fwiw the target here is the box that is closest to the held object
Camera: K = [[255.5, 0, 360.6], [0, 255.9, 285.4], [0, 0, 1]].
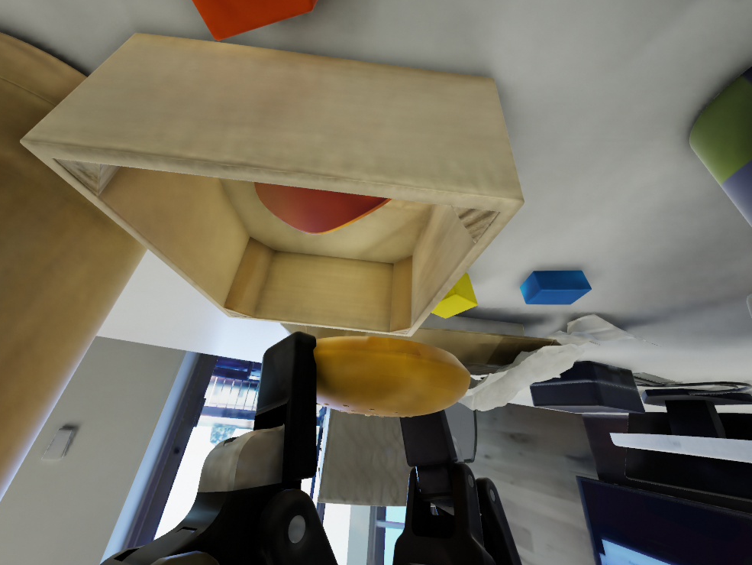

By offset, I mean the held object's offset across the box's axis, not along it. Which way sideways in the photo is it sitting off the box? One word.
right

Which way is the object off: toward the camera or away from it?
Toward the camera, 6.4 mm.

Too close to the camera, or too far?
Too close.
